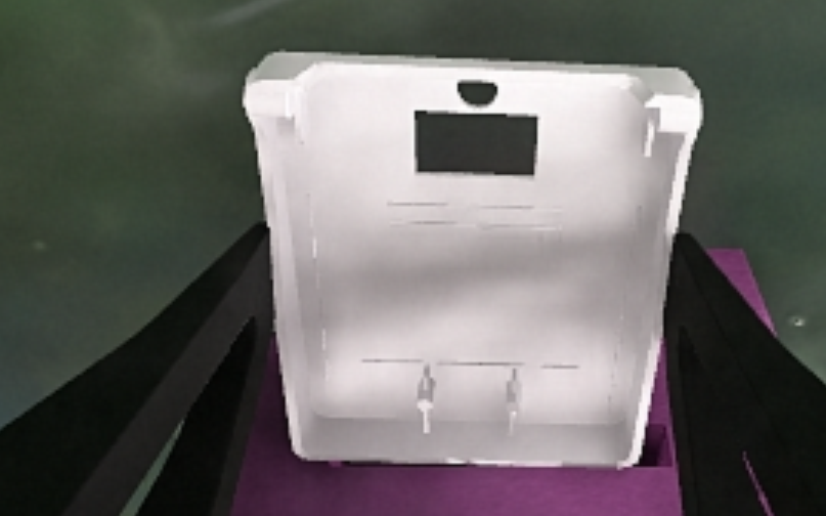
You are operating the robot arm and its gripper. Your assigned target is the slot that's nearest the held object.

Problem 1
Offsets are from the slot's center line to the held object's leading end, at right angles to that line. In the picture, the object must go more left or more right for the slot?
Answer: More right

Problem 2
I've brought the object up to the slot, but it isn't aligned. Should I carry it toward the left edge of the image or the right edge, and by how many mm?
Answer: The right edge, 7 mm

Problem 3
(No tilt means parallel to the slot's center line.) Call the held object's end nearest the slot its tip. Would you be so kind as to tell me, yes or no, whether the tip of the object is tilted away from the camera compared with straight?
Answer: Yes
